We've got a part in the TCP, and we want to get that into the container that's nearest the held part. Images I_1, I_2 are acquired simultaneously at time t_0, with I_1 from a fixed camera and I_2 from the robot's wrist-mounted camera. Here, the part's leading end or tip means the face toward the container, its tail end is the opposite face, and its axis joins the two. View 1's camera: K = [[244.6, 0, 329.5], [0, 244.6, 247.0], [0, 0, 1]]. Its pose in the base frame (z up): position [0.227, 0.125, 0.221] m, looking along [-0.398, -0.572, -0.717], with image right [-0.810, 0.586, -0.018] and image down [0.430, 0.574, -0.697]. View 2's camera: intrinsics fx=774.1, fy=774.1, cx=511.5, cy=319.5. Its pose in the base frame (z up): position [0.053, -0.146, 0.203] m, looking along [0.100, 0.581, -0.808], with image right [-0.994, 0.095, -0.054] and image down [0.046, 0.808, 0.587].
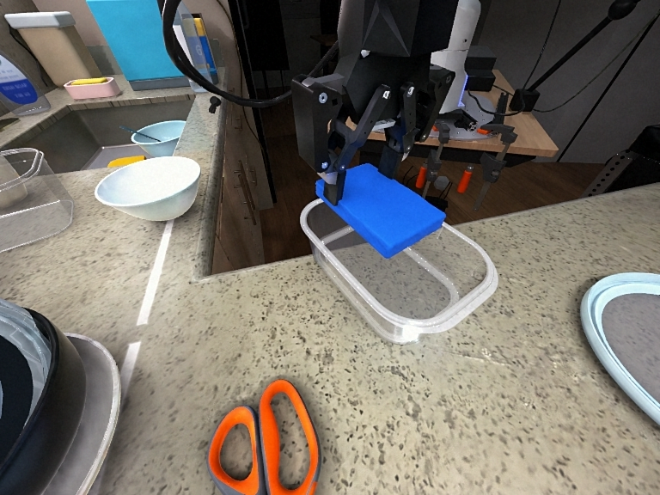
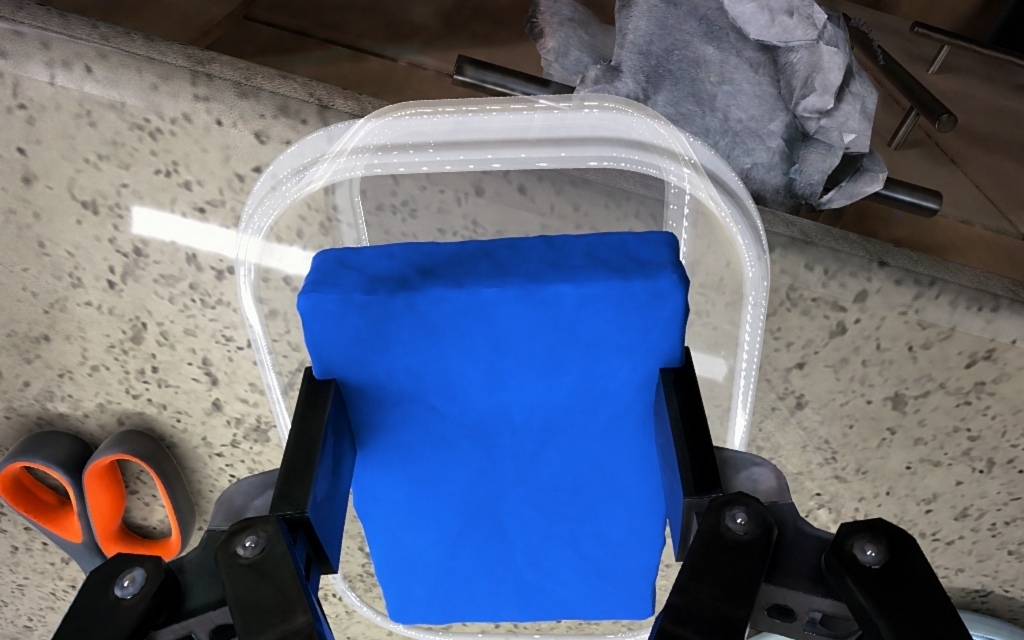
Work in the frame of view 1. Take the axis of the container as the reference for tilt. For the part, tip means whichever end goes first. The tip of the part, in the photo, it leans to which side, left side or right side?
left

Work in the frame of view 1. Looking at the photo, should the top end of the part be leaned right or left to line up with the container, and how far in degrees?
Left, 2°

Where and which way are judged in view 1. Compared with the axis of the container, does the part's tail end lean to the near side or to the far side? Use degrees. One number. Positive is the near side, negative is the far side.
0

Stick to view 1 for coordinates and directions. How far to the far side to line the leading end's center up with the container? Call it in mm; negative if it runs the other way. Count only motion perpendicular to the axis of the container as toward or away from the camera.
-18

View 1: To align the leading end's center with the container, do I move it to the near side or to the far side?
Near side

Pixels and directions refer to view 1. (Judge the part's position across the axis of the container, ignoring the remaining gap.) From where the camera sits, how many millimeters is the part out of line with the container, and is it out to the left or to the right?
17 mm, to the left

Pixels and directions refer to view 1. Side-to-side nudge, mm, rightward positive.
17 mm

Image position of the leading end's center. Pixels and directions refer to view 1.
(374, 209)

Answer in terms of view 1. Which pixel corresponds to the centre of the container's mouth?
(387, 235)

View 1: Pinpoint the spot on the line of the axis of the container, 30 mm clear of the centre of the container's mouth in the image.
(392, 211)

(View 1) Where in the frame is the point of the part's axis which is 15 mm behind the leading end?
(376, 197)

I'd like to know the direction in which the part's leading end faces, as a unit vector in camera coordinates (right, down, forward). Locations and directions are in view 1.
[-0.02, 0.68, 0.73]

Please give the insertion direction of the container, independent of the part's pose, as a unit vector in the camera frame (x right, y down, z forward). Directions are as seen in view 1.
[0.02, 0.70, 0.72]

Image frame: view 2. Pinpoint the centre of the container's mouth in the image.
(510, 461)

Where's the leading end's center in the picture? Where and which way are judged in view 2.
(510, 434)

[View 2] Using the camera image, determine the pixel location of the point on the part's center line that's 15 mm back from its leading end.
(508, 481)

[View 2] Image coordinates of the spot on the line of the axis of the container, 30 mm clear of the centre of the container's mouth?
(504, 550)

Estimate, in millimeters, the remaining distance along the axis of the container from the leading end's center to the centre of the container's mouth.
15 mm

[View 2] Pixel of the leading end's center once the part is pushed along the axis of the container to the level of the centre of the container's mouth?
(513, 393)

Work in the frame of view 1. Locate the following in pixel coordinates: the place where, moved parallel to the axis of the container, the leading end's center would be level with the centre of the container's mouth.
(372, 221)

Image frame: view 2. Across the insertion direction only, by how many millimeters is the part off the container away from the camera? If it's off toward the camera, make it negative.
-25 mm

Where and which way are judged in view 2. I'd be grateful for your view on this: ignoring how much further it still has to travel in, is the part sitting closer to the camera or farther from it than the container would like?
closer
